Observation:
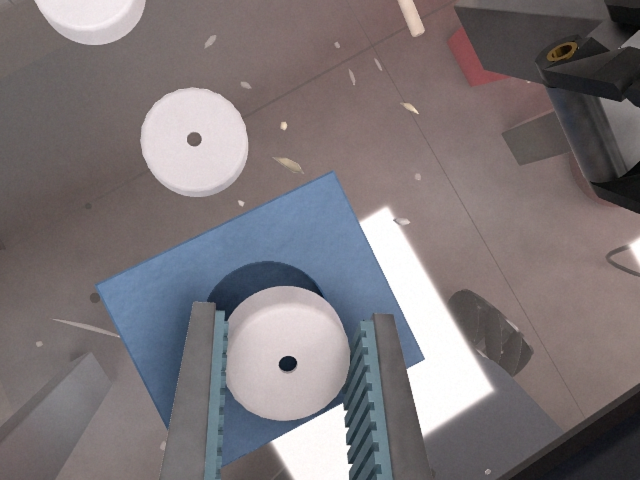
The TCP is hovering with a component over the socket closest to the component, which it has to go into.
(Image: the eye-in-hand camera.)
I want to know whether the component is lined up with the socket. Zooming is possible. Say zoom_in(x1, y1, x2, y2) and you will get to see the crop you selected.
zoom_in(130, 190, 420, 480)
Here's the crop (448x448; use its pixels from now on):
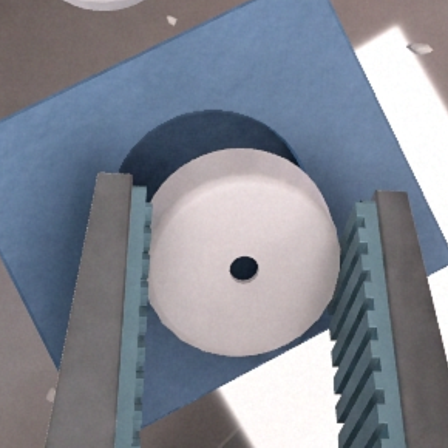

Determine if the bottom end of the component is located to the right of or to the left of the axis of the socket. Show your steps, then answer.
Leading end at [237, 239], socket at [212, 212]
Gap along the axis ≈ 11.5 mm
Pushed straight in, it lands at [232, 230]
Its miss has a component of 20.0 px to the right
Scale that way ≈ 5.88 px/mm
Offset = 20.0 / 5.88 = 3.4 mm
=> right

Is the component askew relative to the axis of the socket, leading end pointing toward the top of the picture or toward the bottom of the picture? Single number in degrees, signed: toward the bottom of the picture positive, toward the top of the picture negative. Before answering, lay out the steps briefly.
Leading end at [237, 239]
10 mm back along its center line: [243, 265]
If it were straight, that would be at [242, 249]
The difference has a component of 16.8 px toward the bottom of the picture
At about 6.73 px/mm, that's 16.8 / 6.73 = 2.5 mm
Its tail end leans asin(2.5 / 10) = 14° that way, so its leading end points toward the top of the picture
=> -14

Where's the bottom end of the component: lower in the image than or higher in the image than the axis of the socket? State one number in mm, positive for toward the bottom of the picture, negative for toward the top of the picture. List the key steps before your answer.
Leading end at [237, 239], socket at [212, 212]
Gap along the axis ≈ 11.5 mm
Pushed straight in, it lands at [232, 230]
Its miss has a component of 18.1 px toward the bottom of the picture
Scale that way ≈ 5.89 px/mm
Offset = 18.1 / 5.89 = 3.1 mm
=> 3.1

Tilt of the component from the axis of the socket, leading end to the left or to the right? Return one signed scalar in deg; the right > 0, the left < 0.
-1
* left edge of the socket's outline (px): [108, 214]
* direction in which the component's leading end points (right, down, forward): [-0.14, -0.23, 0.96]
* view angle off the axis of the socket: 7°
